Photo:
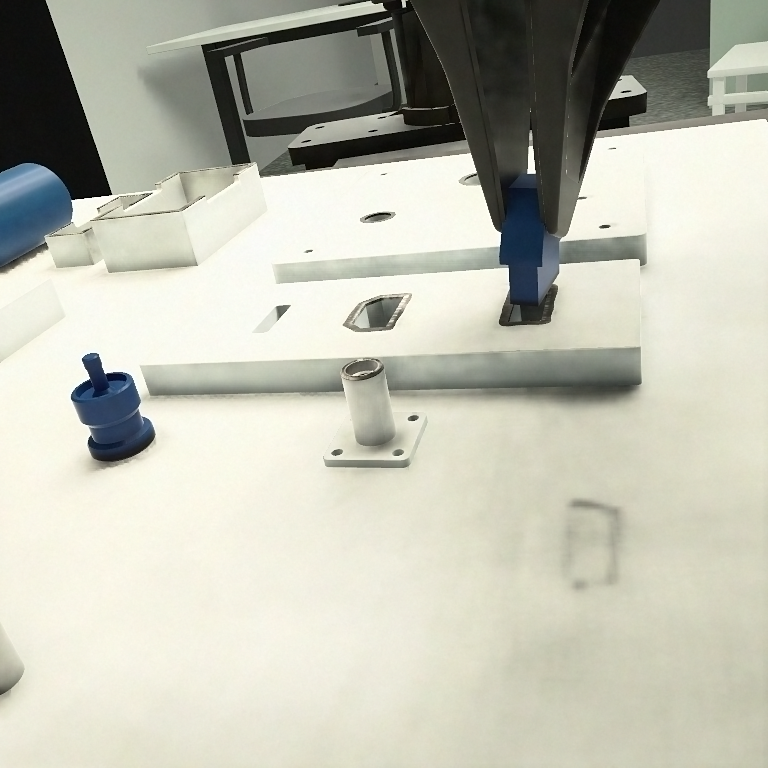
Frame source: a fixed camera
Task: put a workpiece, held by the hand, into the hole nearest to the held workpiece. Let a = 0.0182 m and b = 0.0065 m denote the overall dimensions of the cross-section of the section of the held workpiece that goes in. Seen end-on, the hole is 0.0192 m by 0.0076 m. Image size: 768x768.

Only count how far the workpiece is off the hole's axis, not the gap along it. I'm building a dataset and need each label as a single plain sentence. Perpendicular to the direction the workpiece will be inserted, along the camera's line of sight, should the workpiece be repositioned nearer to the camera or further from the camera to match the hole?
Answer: It should be repositioned nearer to the camera.
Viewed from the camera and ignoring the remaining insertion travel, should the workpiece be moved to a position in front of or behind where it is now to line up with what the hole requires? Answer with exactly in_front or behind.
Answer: in_front
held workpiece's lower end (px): (535, 288)
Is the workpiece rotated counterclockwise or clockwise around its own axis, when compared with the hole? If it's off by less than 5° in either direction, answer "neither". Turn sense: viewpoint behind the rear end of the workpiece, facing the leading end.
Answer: clockwise
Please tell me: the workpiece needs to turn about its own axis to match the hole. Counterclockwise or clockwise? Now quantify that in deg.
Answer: counterclockwise, 10°
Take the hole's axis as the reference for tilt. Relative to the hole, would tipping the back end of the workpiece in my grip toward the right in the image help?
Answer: No
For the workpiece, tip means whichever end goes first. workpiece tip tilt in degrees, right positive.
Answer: -3
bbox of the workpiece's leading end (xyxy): [510, 270, 559, 306]
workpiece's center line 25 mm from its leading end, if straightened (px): (525, 181)
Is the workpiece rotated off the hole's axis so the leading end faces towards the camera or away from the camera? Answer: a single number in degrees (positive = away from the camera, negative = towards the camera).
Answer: 3
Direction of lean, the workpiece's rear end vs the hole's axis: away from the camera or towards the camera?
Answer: towards
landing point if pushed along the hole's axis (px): (536, 299)
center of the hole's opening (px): (529, 303)
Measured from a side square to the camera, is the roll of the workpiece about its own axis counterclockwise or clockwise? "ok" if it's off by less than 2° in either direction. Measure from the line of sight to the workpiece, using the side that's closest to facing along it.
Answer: clockwise
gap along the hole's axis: 0.30 cm
